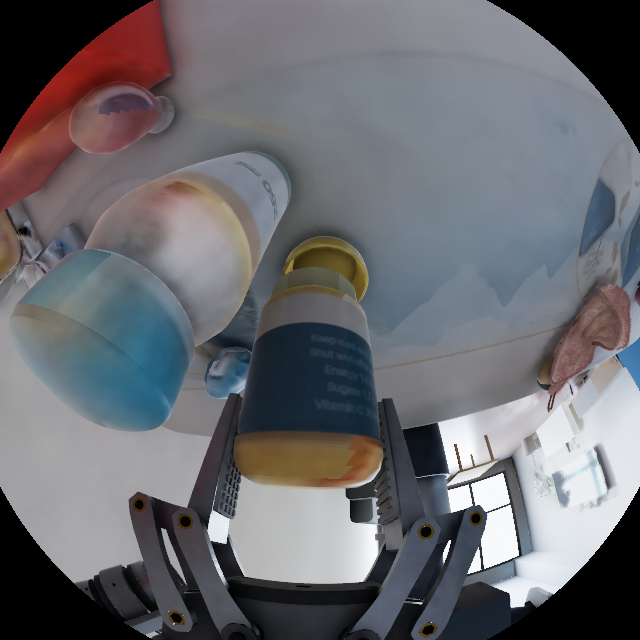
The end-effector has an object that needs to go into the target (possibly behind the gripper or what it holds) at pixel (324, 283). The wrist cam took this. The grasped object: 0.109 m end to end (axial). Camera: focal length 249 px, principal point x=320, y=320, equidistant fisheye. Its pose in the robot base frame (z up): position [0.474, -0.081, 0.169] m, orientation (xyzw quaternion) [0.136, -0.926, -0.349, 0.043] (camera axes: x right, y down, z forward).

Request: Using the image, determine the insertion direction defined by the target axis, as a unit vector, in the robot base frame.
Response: [0.00, 0.00, -1.00]
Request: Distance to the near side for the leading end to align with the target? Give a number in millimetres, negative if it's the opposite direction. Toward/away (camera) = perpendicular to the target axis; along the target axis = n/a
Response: 0.4
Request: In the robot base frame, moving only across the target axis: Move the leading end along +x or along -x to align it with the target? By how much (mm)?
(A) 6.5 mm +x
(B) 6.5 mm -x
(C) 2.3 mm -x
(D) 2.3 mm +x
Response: B
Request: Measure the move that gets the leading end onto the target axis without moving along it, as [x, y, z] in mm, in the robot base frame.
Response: [-6.5, -2.2, 0.0]
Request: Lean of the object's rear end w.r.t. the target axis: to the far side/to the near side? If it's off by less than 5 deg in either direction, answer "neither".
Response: Far side
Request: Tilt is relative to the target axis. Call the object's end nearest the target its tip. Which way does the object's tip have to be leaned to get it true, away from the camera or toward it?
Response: Away
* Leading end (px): x=313, y=300
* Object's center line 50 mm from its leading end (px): x=310, y=369
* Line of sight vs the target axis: 33 deg
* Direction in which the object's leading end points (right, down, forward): [0.02, -0.75, 0.66]
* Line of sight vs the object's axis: 44 deg
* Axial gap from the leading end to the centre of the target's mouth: 18.9 mm
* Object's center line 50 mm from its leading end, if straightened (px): x=310, y=361
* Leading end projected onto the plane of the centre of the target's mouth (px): x=314, y=283
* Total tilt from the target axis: 8 deg
